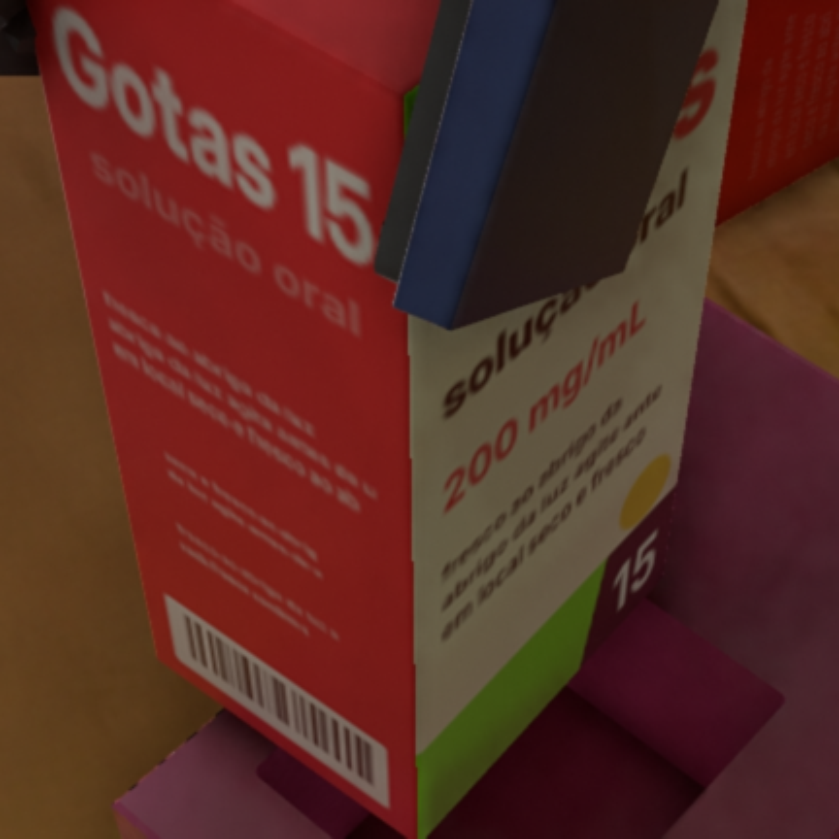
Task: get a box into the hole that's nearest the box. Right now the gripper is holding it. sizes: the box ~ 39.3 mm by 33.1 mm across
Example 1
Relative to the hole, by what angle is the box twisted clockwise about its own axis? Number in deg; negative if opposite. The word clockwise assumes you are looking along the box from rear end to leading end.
-3.6

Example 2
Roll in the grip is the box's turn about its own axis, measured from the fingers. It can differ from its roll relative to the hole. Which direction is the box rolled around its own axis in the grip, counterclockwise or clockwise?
Clockwise

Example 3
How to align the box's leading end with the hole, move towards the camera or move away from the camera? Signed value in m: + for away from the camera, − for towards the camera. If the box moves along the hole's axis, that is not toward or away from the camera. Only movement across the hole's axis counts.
-0.0131

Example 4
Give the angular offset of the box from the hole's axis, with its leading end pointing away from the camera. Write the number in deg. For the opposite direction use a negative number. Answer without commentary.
-0.8

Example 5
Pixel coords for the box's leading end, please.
(418, 617)

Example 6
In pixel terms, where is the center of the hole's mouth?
(526, 734)

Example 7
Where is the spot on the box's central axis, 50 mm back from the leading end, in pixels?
(412, 257)

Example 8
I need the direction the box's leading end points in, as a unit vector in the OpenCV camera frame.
[-0.09, 0.66, 0.75]

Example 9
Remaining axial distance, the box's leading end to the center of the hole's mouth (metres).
0.0015 m

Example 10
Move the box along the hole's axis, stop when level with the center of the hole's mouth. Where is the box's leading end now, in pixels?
(418, 626)
